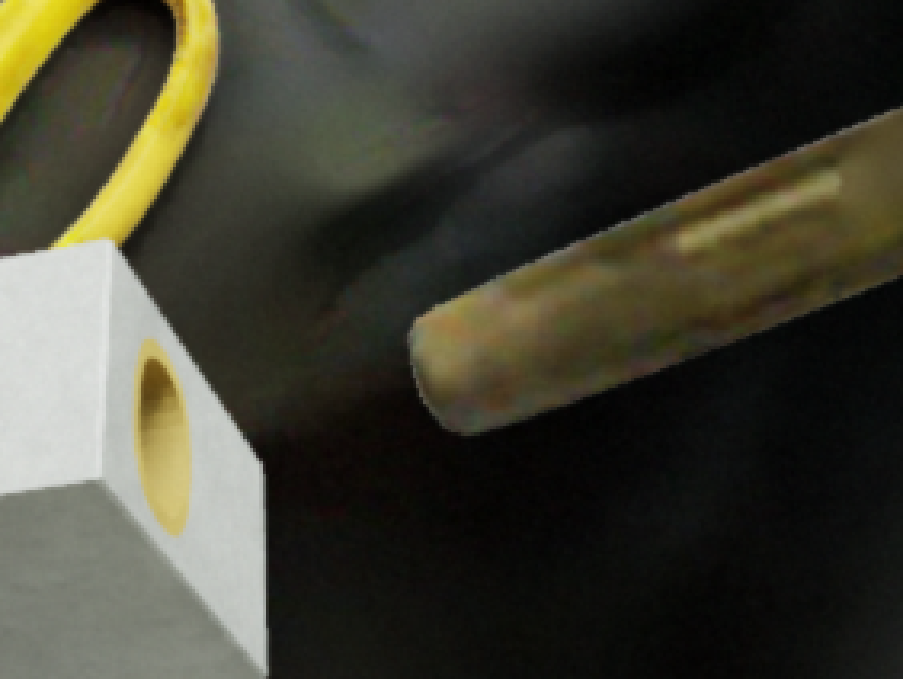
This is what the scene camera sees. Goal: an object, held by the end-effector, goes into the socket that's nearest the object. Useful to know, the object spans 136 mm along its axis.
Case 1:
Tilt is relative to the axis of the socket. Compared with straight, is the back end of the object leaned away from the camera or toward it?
Toward the camera

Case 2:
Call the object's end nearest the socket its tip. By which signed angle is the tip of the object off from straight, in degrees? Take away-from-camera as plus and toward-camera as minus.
+6°

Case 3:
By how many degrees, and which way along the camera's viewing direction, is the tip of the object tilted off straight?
6° away from the camera

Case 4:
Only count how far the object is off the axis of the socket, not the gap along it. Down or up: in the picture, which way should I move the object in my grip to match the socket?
down

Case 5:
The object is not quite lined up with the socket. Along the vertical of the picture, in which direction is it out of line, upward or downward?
Upward

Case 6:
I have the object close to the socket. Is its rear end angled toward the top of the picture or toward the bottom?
Top

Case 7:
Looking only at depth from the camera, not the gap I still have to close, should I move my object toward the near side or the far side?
Toward the far side.

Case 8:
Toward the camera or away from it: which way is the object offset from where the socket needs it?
Toward

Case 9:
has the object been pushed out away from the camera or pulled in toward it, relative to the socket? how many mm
pulled in toward the camera, 12.2 mm
